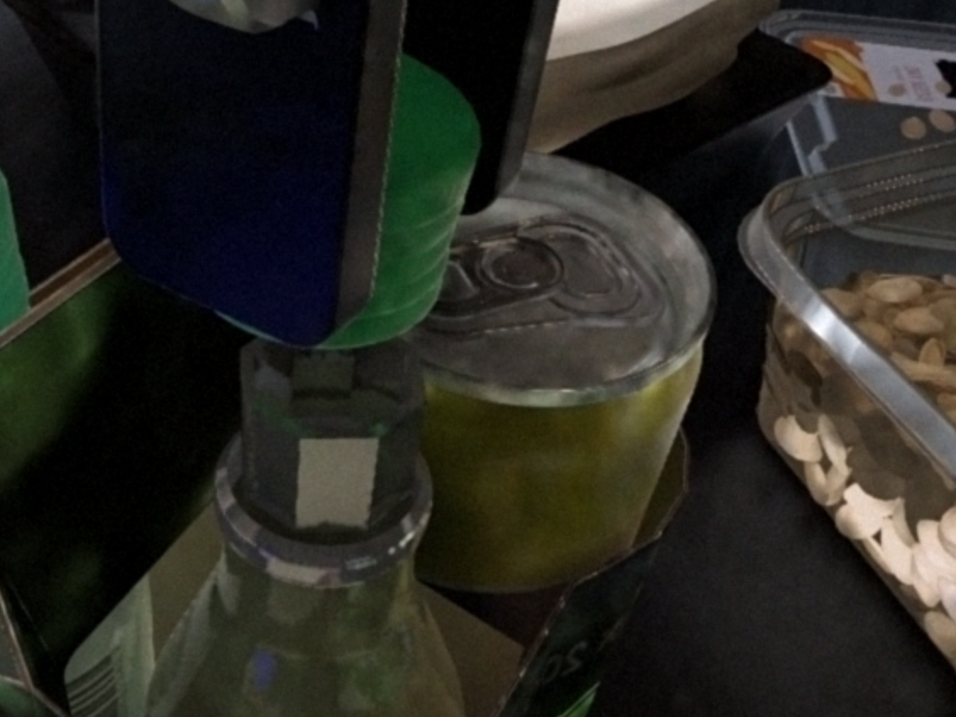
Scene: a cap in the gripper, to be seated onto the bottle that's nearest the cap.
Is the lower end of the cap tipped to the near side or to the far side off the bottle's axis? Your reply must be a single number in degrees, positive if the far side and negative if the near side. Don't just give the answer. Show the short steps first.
If it were straight, the cap would be seen about 53° from end-on
It's seen about 55° from end-on
Its top leans 55 - 53 = 2° to the far side, so its lower end points to the near side
So: -2

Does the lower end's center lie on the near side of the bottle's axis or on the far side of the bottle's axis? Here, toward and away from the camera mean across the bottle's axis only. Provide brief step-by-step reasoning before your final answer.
Lower end at (303, 271), bottle at (332, 373)
Gap along the axis ≈ 13.5 mm
Pushed straight on, it lands at (297, 377)
Its miss has a component of 5.8 px to the near side
Scale that way ≈ 6.46 px/mm
Offset = 5.8 / 6.46 = 0.9 mm
So: near side

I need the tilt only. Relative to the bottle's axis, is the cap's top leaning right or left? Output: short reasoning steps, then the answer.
Lower end at (303, 271)
10 mm back along its center line: (322, 179)
If it were straight, that would be at (307, 180)
The difference has a component of 14.6 px right
At about 11.21 px/mm, that's 14.6 / 11.21 = 1.3 mm
Its top leans asin(1.3 / 10) = 7° that way, so its lower end points left
So: right
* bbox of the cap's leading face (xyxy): [170, 195, 431, 359]
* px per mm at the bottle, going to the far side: 6.4
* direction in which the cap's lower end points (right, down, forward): [-0.18, 0.65, 0.74]
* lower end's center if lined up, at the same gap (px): (340, 268)
